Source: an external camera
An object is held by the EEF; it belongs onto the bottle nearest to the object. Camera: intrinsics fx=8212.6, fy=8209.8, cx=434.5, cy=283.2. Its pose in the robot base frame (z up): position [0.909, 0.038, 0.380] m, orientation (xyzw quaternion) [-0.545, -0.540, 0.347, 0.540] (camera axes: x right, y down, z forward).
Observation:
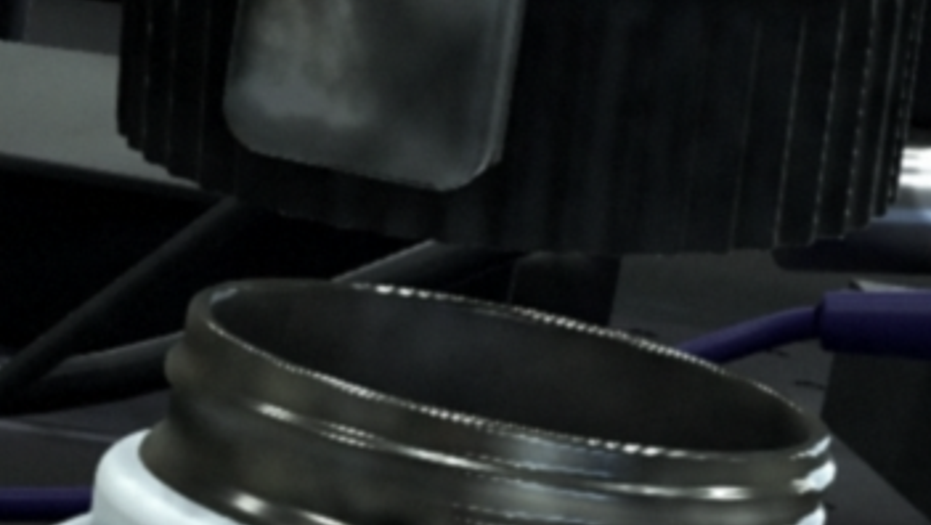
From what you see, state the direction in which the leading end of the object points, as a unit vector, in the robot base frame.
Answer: [-0.04, 0.12, -0.99]
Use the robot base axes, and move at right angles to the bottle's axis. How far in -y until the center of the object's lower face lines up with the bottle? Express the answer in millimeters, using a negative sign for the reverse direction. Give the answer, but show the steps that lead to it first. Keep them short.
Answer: Move right ≈ 4.2 mm, along [0.23, 0.97, 0.00]
Move away from the camera ≈ 1.5 mm, along [-0.97, 0.23, 0.00]
y: 4.2 × 0.97 + 1.5 × 0.23 = 4.4 mm
So: -4.4
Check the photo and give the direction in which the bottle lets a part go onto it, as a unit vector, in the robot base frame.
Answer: [0.00, 0.00, -1.00]
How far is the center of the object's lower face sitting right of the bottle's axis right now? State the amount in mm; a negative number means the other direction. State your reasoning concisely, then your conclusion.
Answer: Leading end at [507, 159], bottle at [512, 363]
Gap along the axis ≈ 17.8 mm
Pushed straight on, it lands at [464, 356]
Its miss has a component of 47.9 px left
Scale that way ≈ 11.45 px/mm
Offset = 47.9 / 11.45 = 4.2 mm
So: -4.2
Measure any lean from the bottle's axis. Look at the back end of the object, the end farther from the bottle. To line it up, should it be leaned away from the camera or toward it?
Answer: Away
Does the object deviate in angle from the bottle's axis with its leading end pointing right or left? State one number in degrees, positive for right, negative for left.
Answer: 6
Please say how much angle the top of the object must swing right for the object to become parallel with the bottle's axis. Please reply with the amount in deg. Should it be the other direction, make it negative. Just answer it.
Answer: 6
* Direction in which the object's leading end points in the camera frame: [-0.09, 0.97, 0.24]
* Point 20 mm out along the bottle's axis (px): [560, 143]
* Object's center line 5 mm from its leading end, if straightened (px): [519, 103]
